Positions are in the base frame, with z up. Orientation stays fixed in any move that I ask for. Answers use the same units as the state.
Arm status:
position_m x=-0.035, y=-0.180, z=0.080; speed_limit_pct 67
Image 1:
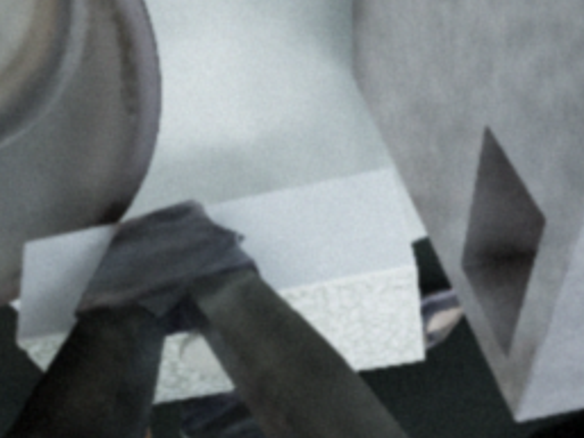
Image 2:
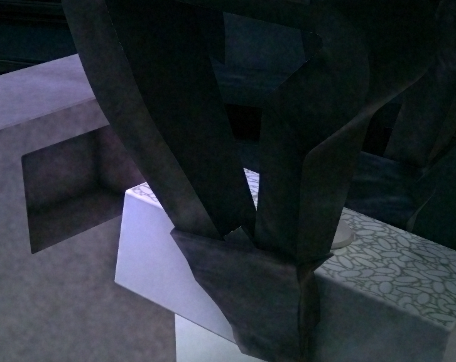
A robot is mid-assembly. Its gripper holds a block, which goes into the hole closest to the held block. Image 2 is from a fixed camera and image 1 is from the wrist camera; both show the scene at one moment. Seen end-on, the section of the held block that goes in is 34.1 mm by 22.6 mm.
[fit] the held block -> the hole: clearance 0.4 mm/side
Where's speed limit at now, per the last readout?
67%
